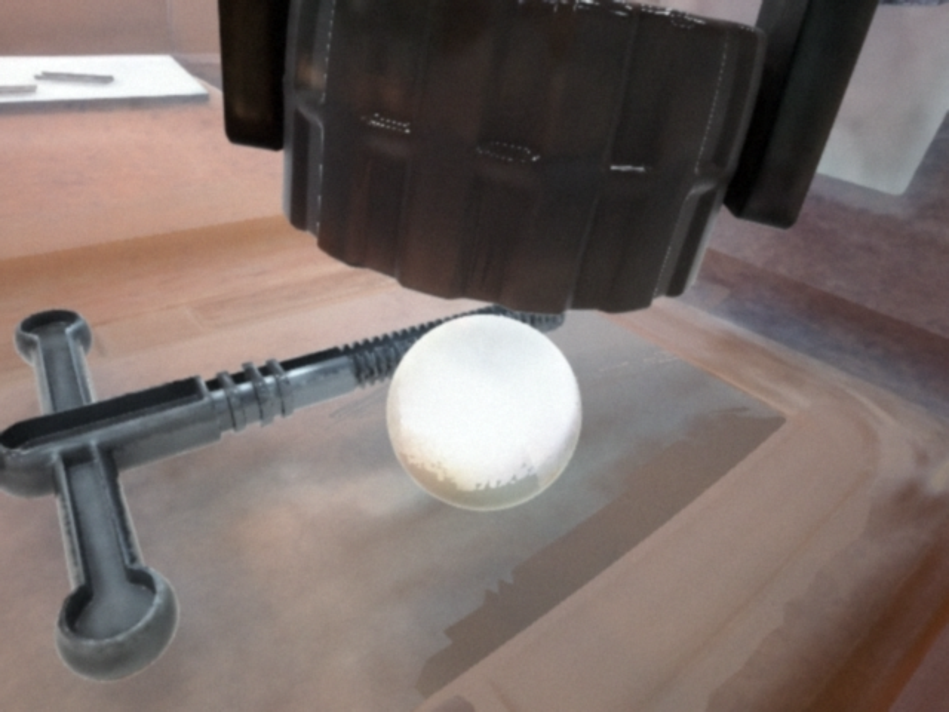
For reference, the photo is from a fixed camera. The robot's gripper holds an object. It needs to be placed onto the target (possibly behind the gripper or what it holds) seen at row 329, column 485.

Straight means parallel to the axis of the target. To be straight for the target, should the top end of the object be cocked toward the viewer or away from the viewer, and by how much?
Toward the viewer, 3°
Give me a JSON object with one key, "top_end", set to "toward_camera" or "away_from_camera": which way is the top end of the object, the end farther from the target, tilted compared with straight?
{"top_end": "away_from_camera"}
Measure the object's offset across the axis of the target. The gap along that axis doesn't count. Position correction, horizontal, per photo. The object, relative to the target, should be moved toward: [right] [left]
Left
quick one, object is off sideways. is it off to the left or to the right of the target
to the right
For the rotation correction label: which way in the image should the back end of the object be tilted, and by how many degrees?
Left, 9°
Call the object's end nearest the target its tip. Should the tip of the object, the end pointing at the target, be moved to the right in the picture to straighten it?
Yes
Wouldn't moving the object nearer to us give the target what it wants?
No
